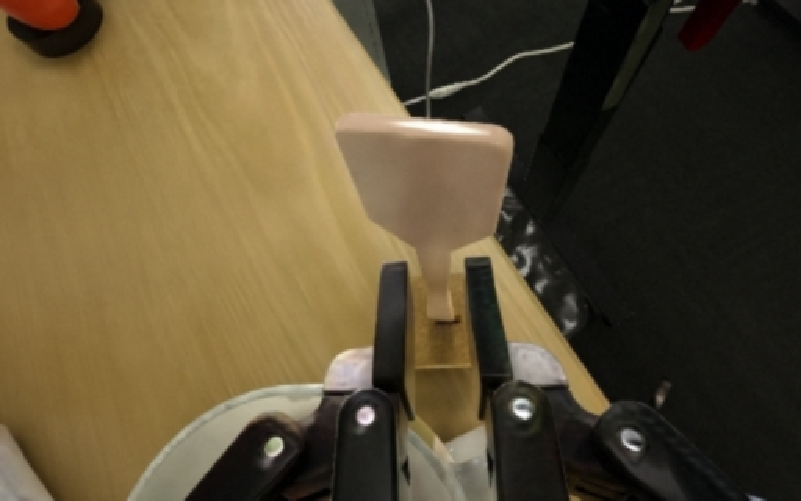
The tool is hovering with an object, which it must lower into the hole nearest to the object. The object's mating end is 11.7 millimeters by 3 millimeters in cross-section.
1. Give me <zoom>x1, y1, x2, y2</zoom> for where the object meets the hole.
<zoom>370, 240, 530, 400</zoom>
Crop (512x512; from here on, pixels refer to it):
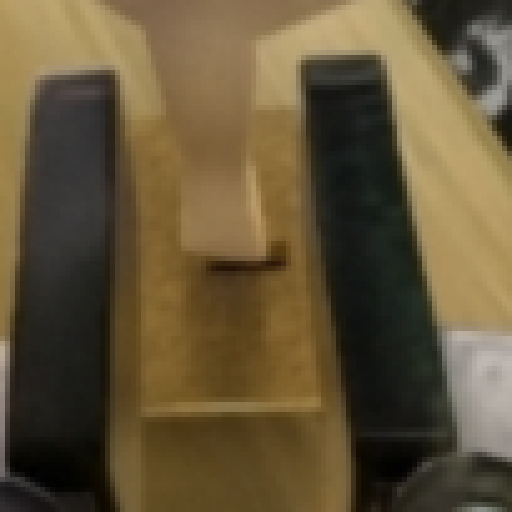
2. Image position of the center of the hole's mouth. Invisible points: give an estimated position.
[245, 257]
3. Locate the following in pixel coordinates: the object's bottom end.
[224, 248]
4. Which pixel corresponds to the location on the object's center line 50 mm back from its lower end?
[217, 177]
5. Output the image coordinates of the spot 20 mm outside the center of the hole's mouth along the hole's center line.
[242, 233]
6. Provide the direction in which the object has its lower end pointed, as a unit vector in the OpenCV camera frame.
[0.11, 0.30, 0.95]
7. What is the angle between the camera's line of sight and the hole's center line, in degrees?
8.6 degrees
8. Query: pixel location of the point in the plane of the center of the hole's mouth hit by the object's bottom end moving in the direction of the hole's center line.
[225, 251]
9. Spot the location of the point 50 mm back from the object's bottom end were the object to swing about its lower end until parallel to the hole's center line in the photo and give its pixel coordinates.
[207, 174]
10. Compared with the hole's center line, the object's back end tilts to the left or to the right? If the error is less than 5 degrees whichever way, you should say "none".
none
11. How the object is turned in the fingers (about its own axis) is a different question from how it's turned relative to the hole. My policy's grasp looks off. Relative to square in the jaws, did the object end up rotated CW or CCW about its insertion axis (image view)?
CW
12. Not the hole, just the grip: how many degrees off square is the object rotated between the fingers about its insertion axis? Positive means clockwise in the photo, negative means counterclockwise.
12.0°
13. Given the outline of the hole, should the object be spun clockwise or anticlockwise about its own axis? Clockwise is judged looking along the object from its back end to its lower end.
Anticlockwise
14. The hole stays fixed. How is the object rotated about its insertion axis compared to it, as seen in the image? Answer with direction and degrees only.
clockwise 11.9 degrees
